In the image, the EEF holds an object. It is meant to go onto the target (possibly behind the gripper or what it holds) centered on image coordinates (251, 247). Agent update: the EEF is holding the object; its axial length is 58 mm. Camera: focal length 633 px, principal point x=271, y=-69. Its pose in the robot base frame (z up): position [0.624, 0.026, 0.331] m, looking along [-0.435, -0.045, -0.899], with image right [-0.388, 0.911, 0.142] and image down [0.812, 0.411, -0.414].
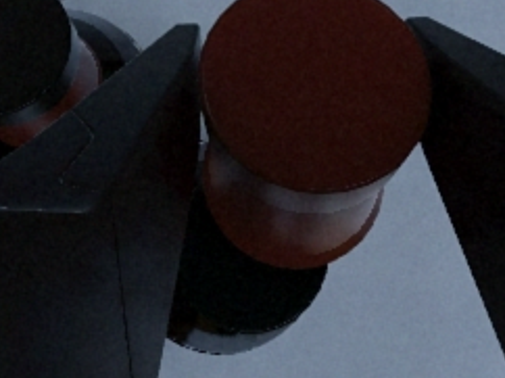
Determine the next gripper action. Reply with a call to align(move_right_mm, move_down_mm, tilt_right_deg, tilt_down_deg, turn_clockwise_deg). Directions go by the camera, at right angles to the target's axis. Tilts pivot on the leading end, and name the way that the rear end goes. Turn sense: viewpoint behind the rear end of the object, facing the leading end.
align(-8.1, 14.7, 6, 8, 0)

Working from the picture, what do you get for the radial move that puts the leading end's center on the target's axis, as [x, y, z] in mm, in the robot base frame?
[16.7, -1.7, 0.0]

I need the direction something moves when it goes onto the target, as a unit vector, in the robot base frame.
[0.00, 0.00, -1.00]

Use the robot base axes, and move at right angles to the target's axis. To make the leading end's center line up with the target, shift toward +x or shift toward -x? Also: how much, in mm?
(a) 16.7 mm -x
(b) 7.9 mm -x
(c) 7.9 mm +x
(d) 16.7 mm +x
d

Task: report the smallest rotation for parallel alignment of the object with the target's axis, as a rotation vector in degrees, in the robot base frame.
[-9, 5, 0]
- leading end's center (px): x=293, y=171
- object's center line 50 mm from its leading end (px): x=315, y=94
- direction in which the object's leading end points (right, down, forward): [-0.04, 0.55, 0.84]
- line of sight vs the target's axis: 7°
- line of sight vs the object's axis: 13°

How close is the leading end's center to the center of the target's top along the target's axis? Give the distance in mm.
Unclear when looking along the axis: probably 0 to 11 mm. A side view would settle it.
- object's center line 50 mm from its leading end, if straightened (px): x=353, y=146
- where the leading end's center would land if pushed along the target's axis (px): x=289, y=173
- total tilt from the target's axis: 10°
